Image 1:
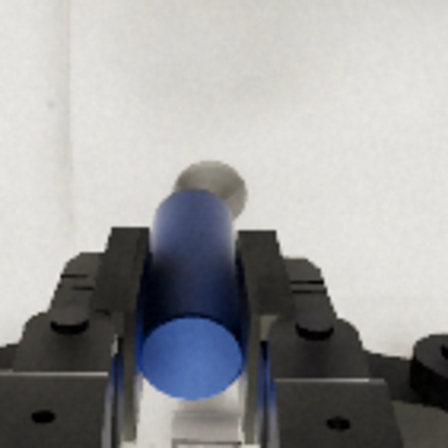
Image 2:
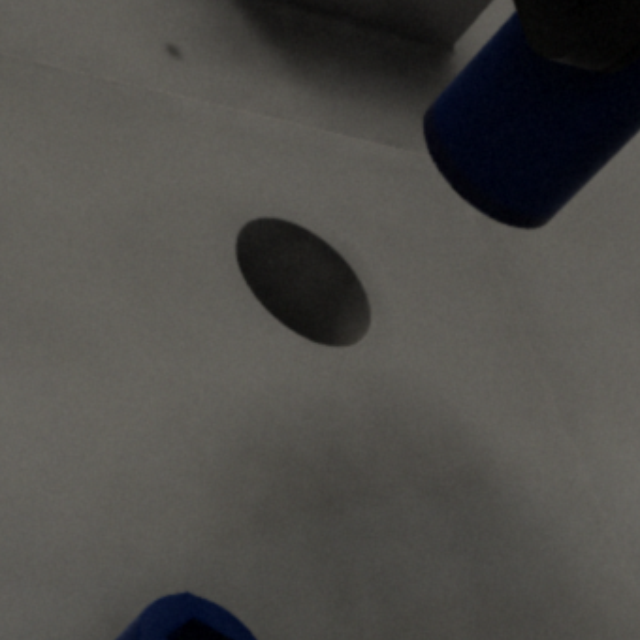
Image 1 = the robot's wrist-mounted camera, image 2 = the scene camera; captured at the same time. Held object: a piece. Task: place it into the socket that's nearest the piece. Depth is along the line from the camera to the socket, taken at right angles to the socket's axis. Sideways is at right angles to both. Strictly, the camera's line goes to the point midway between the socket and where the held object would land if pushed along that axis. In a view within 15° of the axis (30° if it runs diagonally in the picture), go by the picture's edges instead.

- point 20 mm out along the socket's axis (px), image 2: (419, 153)
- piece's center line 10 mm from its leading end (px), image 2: (551, 98)
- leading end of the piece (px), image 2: (486, 166)
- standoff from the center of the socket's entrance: 24.2 mm
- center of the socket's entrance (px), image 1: (209, 195)
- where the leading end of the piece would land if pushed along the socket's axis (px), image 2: (344, 320)
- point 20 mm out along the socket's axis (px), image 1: (210, 235)
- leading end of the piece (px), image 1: (193, 224)
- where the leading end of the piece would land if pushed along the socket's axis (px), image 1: (194, 176)
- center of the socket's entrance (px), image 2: (304, 281)
